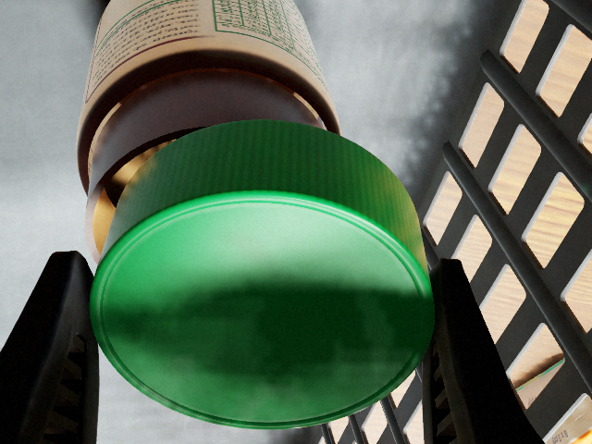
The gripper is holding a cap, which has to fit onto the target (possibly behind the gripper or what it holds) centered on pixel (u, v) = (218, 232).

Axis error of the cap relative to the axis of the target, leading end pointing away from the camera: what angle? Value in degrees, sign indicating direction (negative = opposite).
5
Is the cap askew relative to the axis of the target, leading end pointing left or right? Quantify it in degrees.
8° right
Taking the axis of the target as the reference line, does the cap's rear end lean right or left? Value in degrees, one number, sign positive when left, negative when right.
8
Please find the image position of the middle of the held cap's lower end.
[267, 252]
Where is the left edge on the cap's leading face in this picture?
[115, 256]
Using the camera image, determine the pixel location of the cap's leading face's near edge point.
[258, 118]
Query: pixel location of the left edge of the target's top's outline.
[87, 247]
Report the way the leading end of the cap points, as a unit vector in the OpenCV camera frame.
[0.01, -0.62, 0.78]
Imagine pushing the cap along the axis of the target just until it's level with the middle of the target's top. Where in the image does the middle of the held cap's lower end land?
[263, 228]
